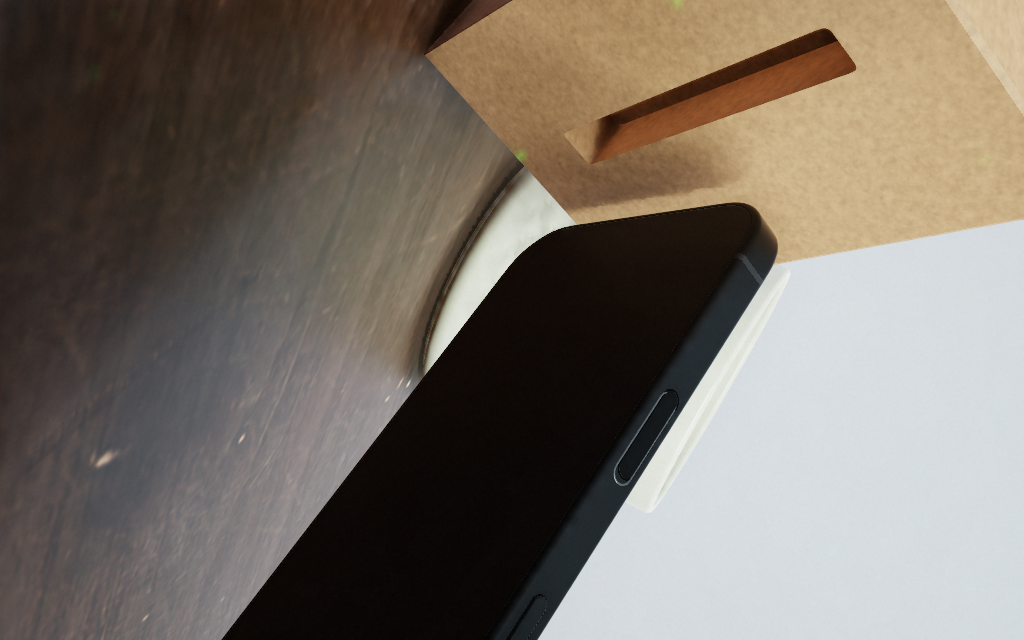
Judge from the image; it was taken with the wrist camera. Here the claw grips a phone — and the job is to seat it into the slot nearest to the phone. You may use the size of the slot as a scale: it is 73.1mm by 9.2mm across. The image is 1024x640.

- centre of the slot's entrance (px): [690, 106]
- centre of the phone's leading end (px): [653, 226]
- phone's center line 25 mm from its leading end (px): [590, 315]
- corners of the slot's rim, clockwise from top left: [562, 133], [827, 25], [859, 69], [589, 165]
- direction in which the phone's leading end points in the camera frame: [0.54, -0.73, 0.42]
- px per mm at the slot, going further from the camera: 3.5
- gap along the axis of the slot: 8.4 mm
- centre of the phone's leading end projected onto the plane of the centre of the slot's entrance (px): [673, 197]
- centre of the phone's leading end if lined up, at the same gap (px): [668, 136]
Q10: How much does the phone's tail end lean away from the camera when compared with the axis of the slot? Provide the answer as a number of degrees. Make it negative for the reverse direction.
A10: 0
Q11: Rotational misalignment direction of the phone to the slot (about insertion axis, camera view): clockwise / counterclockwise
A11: clockwise
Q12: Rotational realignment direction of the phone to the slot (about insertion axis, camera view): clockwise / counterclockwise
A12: counterclockwise
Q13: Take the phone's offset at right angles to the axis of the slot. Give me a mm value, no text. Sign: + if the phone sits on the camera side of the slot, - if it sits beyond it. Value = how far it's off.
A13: -27.2
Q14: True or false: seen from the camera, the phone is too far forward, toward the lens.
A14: False
